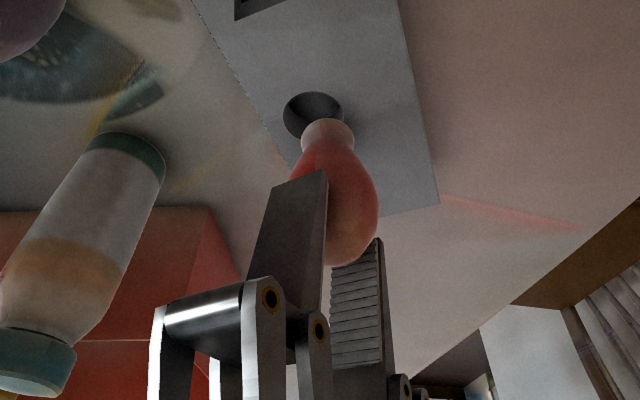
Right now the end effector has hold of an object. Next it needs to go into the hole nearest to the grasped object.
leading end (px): (327, 138)
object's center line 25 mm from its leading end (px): (328, 171)
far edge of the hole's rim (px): (313, 142)
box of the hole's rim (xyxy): [283, 91, 343, 142]
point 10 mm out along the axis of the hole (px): (313, 129)
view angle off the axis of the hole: 35°
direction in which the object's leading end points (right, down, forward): [-0.01, -0.73, 0.68]
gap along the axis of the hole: 10 mm
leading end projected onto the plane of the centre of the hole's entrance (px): (327, 126)
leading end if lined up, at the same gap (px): (313, 130)
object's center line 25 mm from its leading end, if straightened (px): (327, 171)

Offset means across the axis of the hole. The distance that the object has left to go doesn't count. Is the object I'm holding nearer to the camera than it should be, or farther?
It's farther than it should be.

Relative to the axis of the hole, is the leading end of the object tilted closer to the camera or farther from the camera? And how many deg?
0°

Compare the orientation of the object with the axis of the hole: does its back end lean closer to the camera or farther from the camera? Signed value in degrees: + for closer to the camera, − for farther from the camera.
0

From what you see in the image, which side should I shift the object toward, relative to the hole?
The left
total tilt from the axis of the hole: 1°
